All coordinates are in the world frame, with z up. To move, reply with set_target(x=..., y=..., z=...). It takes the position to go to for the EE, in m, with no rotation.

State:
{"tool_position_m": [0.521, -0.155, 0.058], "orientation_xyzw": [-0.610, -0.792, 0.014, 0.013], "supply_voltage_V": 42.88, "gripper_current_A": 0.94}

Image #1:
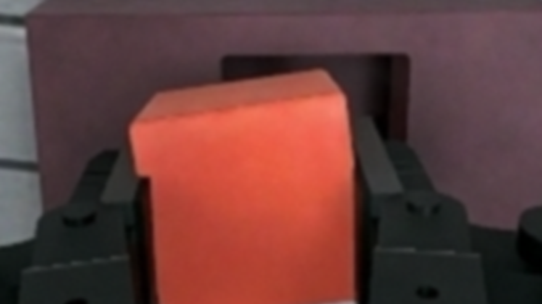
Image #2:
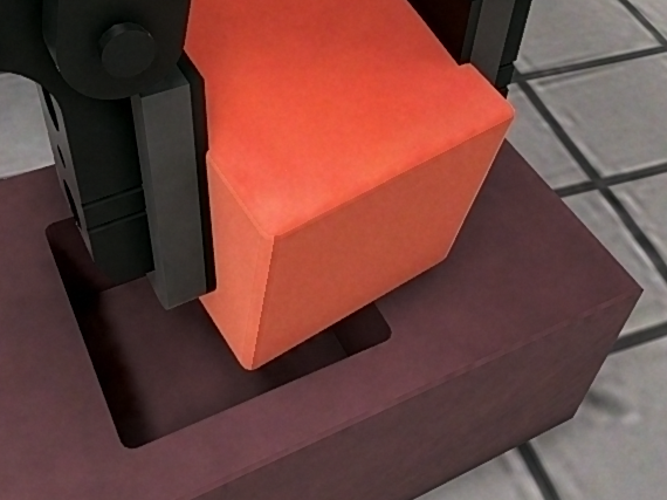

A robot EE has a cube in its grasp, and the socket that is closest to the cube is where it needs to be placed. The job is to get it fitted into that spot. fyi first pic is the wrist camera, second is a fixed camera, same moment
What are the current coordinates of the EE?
[0.521, -0.155, 0.058]
